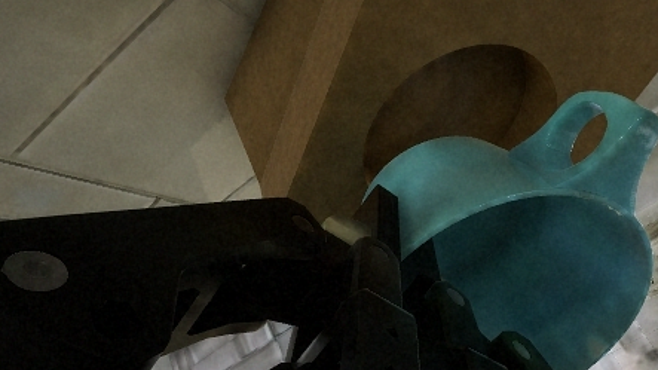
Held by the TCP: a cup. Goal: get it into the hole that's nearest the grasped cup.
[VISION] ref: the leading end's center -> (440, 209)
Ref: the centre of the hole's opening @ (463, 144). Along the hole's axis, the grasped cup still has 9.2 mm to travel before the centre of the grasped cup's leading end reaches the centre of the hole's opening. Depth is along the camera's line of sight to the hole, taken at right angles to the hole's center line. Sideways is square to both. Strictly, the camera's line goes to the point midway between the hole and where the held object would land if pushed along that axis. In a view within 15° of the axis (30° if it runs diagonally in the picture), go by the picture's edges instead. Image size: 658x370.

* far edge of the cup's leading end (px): (472, 256)
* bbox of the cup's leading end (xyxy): [359, 134, 517, 271]
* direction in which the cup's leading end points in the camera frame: [-0.25, -0.59, 0.77]
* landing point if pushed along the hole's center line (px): (432, 194)
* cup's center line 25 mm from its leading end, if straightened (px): (465, 254)
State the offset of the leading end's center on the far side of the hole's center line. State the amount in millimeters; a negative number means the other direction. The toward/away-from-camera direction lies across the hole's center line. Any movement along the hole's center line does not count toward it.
15
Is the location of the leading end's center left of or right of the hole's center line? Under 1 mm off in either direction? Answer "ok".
left
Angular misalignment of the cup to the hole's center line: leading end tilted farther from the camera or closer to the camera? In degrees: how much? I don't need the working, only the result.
9 degrees farther
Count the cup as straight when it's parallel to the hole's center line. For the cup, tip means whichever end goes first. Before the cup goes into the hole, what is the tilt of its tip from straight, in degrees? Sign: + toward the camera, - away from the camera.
-9°
